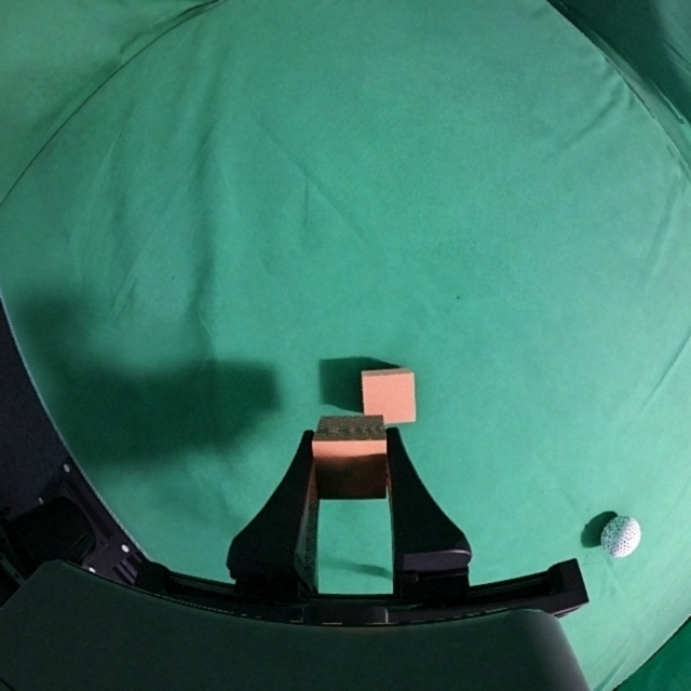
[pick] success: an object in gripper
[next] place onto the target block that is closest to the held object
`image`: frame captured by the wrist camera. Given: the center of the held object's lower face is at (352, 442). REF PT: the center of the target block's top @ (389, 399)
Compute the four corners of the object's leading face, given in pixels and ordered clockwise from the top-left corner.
(320, 415), (383, 414), (383, 467), (324, 467)

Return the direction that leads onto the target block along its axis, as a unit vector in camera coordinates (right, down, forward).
[0.04, -0.03, 1.00]

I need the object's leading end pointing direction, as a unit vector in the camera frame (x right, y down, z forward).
[0.06, -0.16, 0.99]

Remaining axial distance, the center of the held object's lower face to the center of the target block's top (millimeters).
Can't tell exactly from nearly end-on: probably 30 to 51 mm. A side view would settle it.

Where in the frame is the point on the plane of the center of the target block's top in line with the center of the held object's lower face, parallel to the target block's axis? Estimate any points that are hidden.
(353, 425)

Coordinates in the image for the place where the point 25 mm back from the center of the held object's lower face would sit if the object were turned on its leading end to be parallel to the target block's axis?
(351, 460)

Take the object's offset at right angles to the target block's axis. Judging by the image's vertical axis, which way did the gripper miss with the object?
Down

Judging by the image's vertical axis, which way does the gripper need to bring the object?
Up

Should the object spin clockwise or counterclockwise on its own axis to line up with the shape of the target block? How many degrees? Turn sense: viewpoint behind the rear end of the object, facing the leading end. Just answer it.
counterclockwise, 2°

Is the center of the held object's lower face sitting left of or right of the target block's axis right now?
left

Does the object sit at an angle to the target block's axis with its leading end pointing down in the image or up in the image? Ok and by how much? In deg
up, 7°
